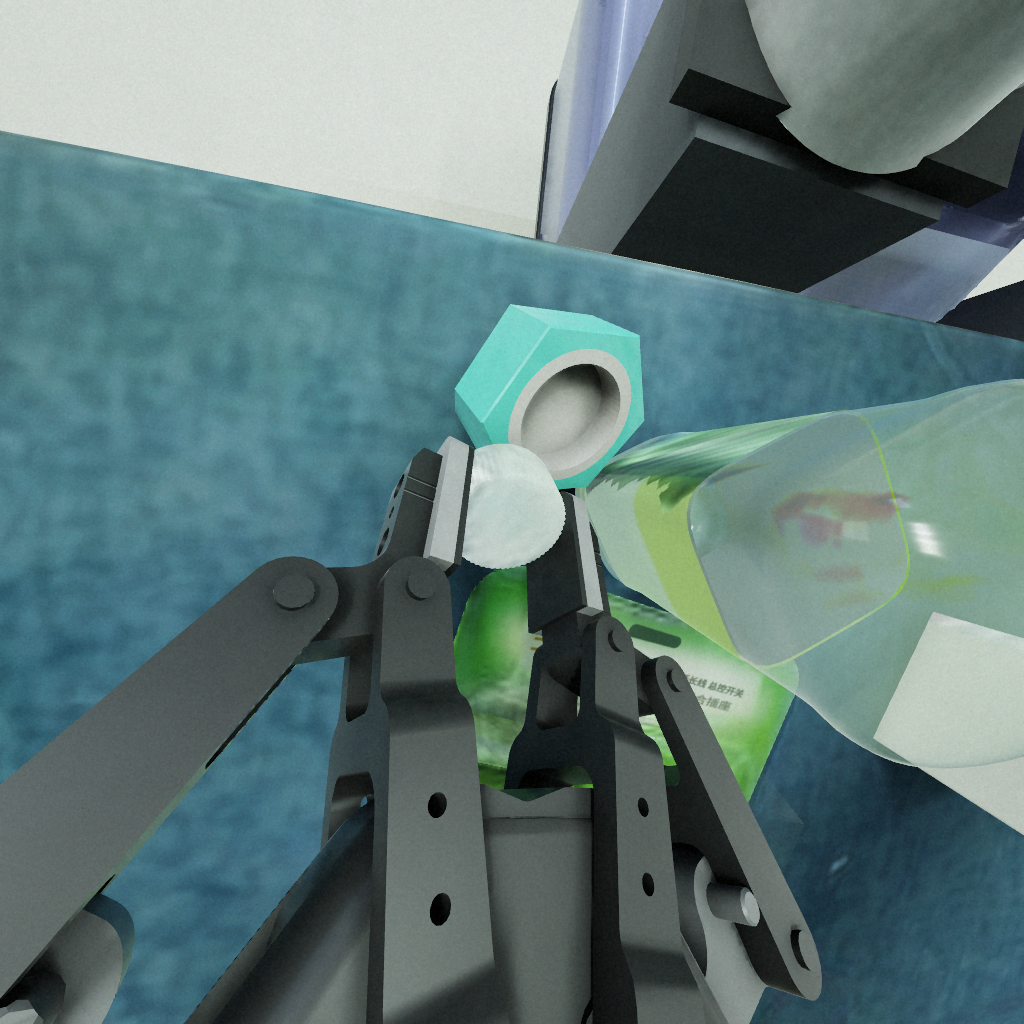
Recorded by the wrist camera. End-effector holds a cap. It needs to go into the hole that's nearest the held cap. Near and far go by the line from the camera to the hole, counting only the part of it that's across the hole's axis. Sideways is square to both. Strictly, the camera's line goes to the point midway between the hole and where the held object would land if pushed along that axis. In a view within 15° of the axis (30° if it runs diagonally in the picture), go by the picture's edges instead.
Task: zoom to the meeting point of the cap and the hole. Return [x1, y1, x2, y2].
[250, 220, 690, 660]
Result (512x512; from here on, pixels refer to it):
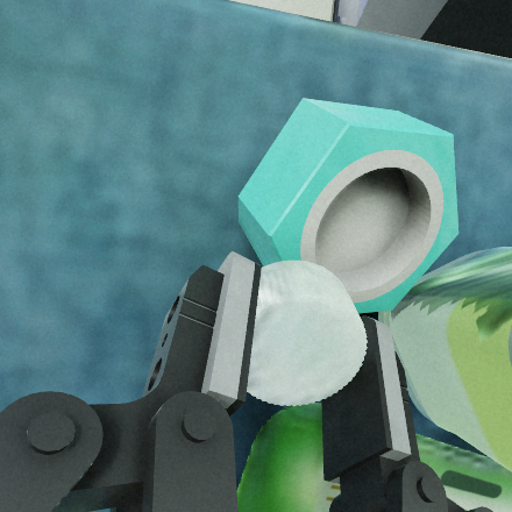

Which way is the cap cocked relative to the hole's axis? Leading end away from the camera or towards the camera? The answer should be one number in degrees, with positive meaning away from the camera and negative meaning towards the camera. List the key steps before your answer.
Leading end at (289, 316)
10 mm back along its center line: (295, 338)
If it were straight, that would be at (304, 339)
The difference has a component of 6.1 px towards the camera
At about 2.96 px/mm, that's 6.1 / 2.96 = 2.1 mm
Its back end leans asin(2.1 / 10) = 12° that way, so its leading end points away from the camera
Answer: 12

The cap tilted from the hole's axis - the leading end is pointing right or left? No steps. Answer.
right

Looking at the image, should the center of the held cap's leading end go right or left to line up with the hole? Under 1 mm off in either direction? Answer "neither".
right
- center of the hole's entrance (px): (374, 234)
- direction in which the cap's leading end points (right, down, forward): [-0.17, -0.58, 0.80]
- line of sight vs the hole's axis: 42°
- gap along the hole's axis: 5.0 mm
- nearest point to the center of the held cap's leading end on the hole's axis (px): (384, 243)
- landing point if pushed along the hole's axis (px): (282, 305)
